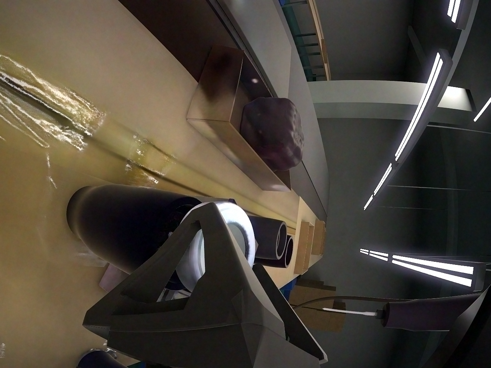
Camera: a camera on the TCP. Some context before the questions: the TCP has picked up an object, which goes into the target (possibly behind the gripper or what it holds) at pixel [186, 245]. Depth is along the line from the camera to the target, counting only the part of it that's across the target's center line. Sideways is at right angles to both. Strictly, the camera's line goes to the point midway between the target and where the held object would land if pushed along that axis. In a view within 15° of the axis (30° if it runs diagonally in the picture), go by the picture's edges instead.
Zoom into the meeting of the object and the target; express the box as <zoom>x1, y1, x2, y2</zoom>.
<zoom>80, 130, 270, 320</zoom>
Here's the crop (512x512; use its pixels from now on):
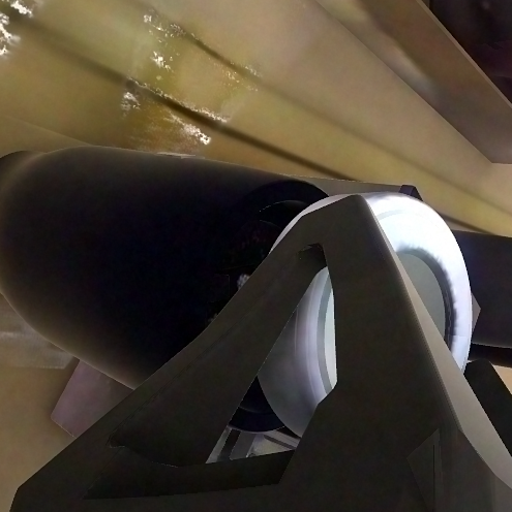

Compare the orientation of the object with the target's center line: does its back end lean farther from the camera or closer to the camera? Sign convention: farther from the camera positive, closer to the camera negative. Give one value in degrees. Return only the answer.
-11

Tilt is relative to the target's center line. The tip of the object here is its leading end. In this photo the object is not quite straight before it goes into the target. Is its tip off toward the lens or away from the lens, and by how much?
Away from the lens, 11°

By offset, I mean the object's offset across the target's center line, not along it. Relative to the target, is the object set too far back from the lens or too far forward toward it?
Too far forward toward the lens, 15 mm.

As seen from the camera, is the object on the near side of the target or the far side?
near

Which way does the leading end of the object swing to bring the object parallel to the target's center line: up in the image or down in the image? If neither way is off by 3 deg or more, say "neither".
Up

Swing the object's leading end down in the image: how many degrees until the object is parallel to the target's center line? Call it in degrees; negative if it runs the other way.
-5

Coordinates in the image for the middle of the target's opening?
[286, 309]

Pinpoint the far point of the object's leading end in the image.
[427, 337]

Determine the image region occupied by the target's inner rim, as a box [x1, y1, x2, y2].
[205, 201, 348, 412]

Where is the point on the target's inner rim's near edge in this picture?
[210, 288]

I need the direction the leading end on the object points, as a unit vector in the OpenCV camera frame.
[-0.83, 0.10, 0.55]

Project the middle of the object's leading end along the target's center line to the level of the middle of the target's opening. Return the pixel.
[253, 296]
